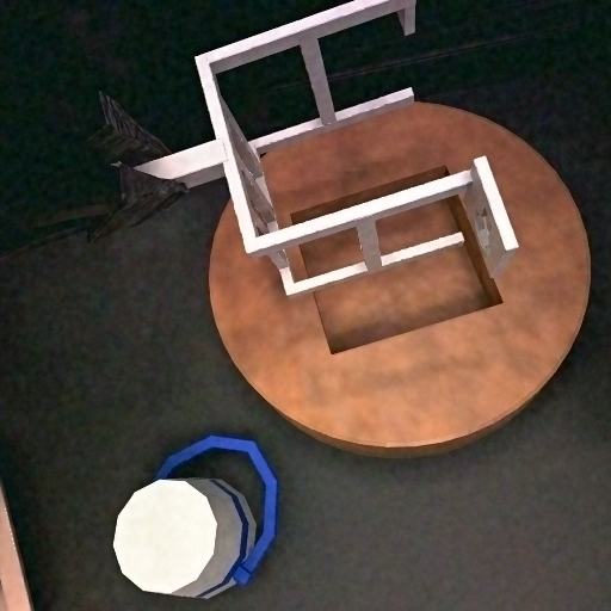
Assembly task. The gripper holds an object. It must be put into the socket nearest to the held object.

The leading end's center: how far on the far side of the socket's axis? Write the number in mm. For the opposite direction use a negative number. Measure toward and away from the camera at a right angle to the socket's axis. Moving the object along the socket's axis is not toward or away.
13
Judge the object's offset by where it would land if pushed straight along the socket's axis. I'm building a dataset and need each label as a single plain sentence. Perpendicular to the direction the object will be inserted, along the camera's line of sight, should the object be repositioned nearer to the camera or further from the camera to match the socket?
It should be repositioned nearer to the camera.
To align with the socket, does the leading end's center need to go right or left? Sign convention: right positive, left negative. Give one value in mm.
14
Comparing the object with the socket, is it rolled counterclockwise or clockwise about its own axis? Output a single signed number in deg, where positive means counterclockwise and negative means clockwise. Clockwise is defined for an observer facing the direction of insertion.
-1
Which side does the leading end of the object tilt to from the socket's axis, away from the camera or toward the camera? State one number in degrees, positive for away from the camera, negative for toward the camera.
10
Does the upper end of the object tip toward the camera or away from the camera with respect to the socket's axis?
toward
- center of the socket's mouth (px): [390, 256]
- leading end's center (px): [351, 195]
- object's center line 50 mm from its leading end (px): [338, 143]
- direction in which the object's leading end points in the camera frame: [0.16, 0.18, 0.97]
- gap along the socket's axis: 34 mm
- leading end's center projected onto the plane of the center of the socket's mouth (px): [357, 233]
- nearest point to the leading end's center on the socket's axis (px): [388, 219]
